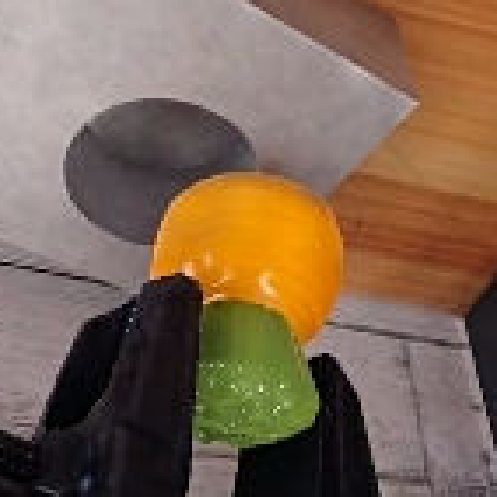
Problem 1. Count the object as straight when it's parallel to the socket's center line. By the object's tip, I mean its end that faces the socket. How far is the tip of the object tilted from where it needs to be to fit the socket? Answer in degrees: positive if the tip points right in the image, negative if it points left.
+4.2°
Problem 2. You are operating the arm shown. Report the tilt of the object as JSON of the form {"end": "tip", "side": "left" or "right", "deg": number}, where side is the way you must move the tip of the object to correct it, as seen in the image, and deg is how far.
{"end": "tip", "side": "left", "deg": 4.2}
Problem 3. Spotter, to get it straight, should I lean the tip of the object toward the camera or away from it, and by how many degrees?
Away from the camera, 5.3°
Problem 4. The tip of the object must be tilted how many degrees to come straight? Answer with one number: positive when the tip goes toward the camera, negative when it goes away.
-5.3°
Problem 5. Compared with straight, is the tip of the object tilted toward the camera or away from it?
The tip is tilted 5.3° toward the camera.
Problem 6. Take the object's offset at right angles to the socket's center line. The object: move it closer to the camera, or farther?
Closer
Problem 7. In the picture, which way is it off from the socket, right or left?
right
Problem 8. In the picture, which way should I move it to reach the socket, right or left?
left
